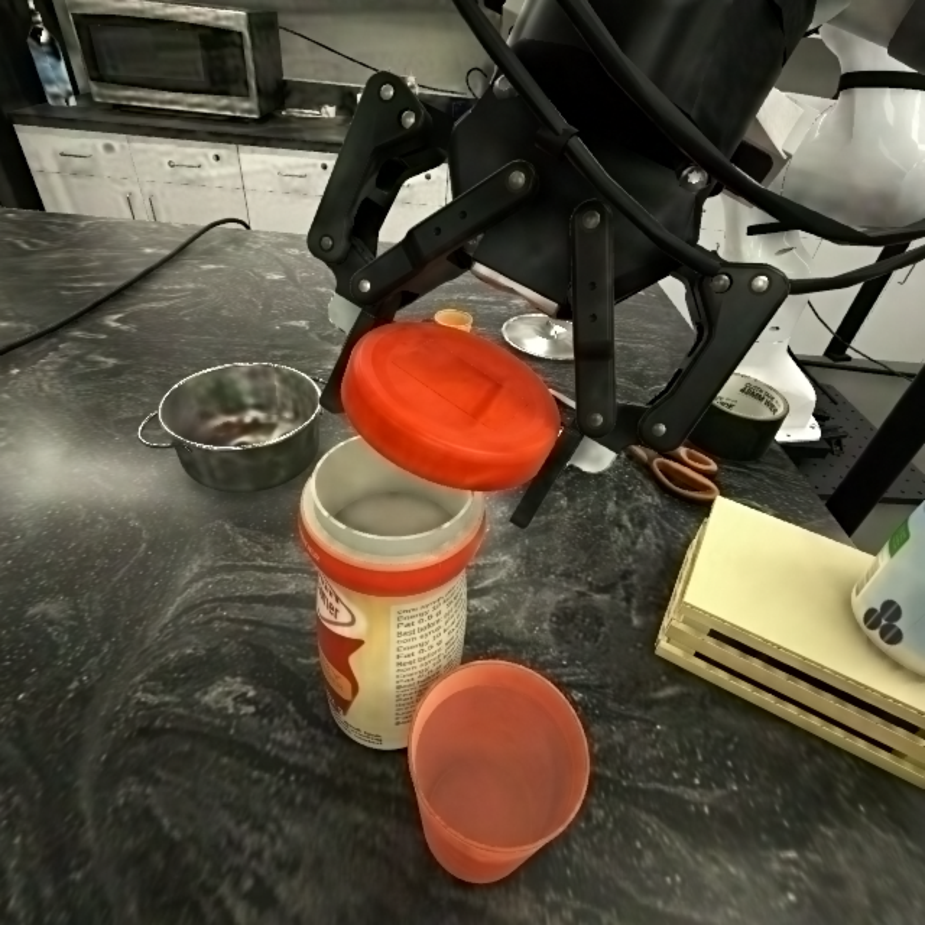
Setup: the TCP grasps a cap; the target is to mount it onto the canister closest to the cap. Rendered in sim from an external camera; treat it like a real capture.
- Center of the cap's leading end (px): [448, 412]
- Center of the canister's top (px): [394, 478]
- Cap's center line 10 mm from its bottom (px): [458, 389]
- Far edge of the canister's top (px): [399, 430]
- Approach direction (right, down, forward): [-0.09, 0.77, 0.63]
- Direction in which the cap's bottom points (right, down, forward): [-0.34, 0.71, 0.62]
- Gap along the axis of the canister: 37.9 mm
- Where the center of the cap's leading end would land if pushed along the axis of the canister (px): [441, 493]
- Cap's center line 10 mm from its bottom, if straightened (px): [450, 387]
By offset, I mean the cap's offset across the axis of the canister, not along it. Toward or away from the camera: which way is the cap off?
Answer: Toward the camera
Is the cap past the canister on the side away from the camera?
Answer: No
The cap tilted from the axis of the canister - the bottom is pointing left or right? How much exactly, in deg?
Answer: 15° left
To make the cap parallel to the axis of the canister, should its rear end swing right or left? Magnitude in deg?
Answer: 15° left
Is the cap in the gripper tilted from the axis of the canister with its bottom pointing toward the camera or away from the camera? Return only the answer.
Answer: Away
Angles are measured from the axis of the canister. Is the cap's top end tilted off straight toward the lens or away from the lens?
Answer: Toward the lens, 2 degrees.
